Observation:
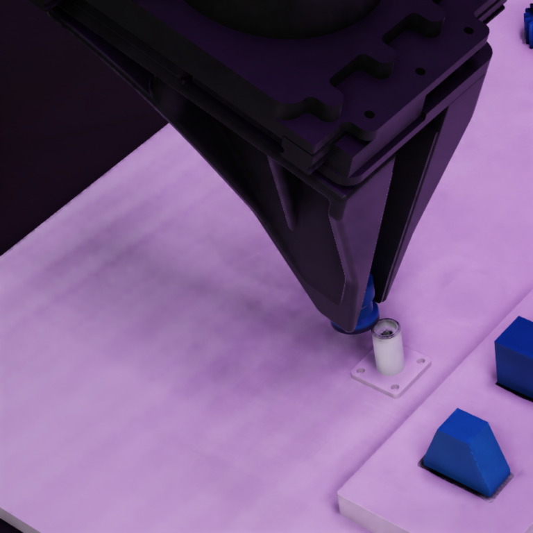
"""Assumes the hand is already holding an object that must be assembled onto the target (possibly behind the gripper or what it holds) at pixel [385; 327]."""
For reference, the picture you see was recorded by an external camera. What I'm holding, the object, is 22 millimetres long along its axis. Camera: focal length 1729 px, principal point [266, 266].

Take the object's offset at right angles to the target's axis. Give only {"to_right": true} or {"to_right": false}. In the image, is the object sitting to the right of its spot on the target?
{"to_right": false}
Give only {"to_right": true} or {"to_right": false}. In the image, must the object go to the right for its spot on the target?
{"to_right": true}
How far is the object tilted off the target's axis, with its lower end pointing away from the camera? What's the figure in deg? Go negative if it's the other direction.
-1
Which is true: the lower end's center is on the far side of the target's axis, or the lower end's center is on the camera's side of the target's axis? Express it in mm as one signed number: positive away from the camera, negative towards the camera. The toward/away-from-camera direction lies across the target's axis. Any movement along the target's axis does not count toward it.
2.8
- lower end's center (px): [354, 319]
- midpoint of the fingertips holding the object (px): [349, 305]
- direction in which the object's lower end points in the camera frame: [0.14, 0.76, 0.63]
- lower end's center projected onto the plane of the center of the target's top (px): [355, 324]
